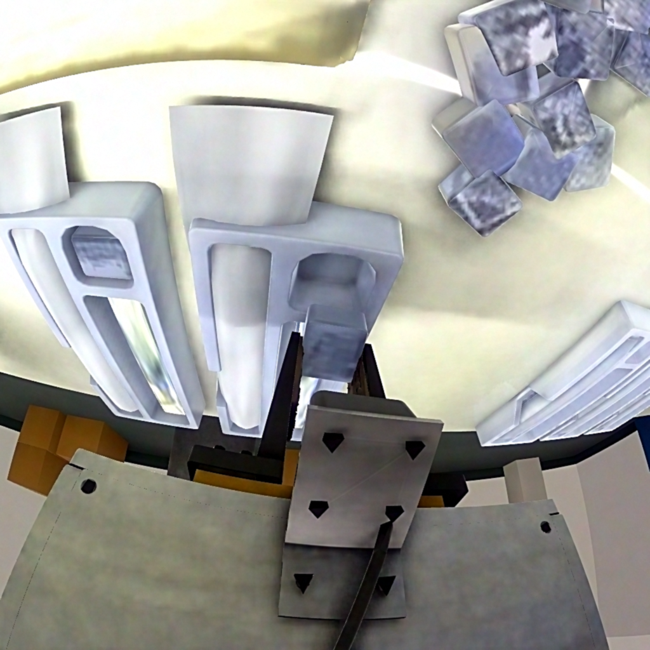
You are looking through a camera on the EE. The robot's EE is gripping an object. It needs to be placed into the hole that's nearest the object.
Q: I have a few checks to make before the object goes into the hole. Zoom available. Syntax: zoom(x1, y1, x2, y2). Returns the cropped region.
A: zoom(220, 230, 400, 410)
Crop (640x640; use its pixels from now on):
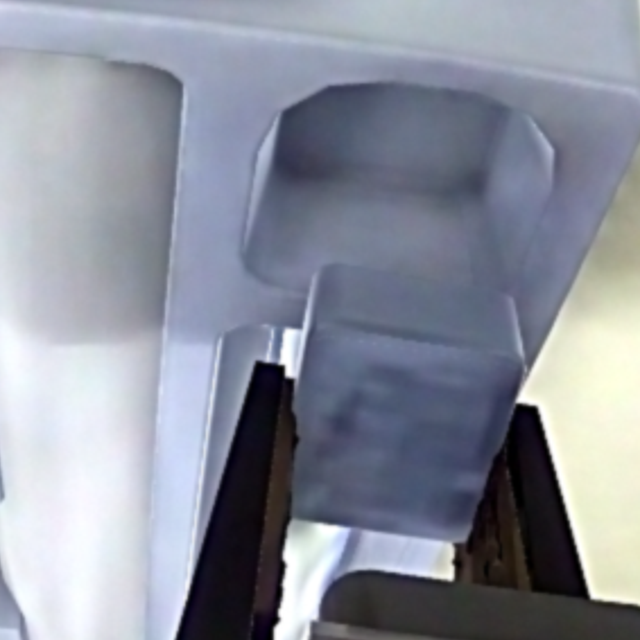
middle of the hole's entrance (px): x=396, y=217
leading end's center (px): x=395, y=369
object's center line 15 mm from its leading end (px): x=396, y=433
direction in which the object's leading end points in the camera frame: [0.01, -0.53, 0.85]
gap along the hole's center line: 7.6 mm
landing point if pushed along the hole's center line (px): x=394, y=327

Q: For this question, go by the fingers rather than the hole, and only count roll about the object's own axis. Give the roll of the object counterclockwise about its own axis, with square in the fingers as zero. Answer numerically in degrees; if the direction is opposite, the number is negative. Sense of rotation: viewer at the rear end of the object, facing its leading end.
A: 0

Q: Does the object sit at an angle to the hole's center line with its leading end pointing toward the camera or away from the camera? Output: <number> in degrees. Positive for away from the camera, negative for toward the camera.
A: 20

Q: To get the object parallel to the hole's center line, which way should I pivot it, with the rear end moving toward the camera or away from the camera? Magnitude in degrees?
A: away, 20°

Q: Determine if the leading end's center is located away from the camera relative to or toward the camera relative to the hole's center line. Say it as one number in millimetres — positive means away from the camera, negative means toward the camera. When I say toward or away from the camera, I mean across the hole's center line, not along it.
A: 22.6

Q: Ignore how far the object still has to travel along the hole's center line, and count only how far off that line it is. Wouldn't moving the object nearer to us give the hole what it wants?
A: Yes
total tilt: 20°
